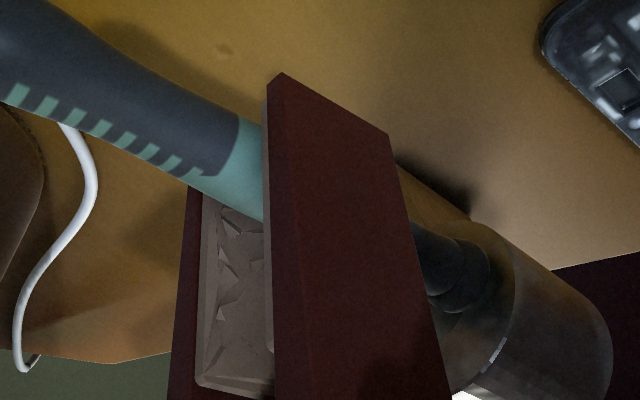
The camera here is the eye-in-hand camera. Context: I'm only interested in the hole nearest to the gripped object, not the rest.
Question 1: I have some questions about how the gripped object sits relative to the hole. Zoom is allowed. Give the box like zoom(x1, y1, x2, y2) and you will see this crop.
zoom(380, 170, 580, 370)
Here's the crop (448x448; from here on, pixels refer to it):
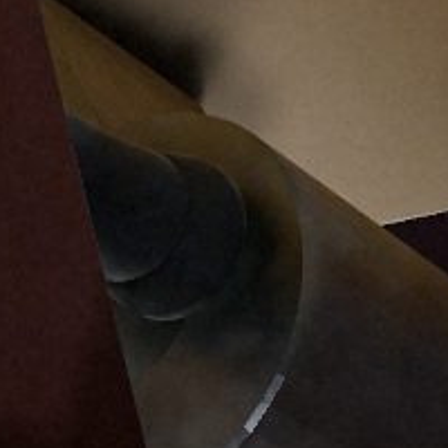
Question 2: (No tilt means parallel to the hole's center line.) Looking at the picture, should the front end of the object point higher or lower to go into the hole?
lower
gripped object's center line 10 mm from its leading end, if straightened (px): (117, 201)
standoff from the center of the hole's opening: 0.0 mm
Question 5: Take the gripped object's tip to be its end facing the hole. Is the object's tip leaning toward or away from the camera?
It's leaning away from the camera.
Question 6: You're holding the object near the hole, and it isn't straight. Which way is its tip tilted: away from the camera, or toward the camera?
away
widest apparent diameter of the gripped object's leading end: 151 px
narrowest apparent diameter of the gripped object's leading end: 118 px
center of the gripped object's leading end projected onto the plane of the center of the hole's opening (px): (189, 247)
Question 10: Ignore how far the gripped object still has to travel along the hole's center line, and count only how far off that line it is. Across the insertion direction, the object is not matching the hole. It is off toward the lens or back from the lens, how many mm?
Toward the lens, 4.1 mm.
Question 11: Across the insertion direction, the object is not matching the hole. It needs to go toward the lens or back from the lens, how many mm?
Back from the lens, 4.1 mm.
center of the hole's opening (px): (118, 301)
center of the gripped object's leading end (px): (189, 246)
